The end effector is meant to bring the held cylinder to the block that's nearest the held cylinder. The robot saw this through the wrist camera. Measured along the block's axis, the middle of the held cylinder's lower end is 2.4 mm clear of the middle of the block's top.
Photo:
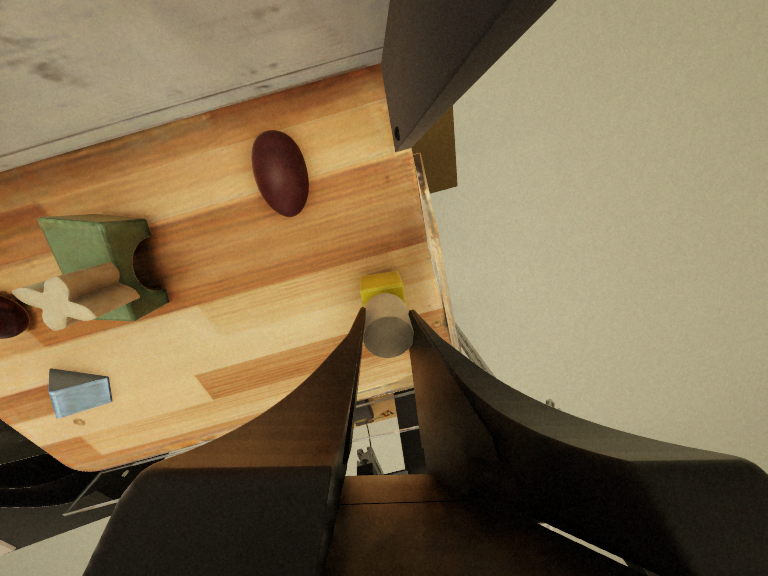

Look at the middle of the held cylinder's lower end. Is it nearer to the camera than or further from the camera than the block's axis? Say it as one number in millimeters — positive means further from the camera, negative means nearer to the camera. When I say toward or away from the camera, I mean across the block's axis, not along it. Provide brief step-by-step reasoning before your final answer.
Leading end at (385, 312), block at (384, 306)
Gap along the axis ≈ 2.4 mm
Pushed straight on, it lands at (384, 310)
Its miss has a component of 4.1 px further from the camera
Scale that way ≈ 1.29 px/mm
Offset = 4.1 / 1.29 = 3.2 mm
Final answer: 3.2
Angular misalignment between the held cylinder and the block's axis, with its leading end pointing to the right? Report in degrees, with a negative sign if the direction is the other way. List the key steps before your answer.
Leading end at (385, 312)
20 mm back along its center line: (387, 328)
If it were straight, that would be at (388, 328)
The difference has a component of 0.9 px to the left
At about 1.68 px/mm, that's 0.9 / 1.68 = 0.5 mm
Its tail end leans asin(0.5 / 20) = 1° that way, so its leading end points to the right
Final answer: 1
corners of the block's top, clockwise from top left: (359, 291), (403, 283), (407, 319), (367, 327)
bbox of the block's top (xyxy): [359, 283, 407, 327]
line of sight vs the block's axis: 27°
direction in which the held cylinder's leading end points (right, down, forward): [-0.06, -0.39, 0.92]
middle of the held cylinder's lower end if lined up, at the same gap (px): (384, 307)
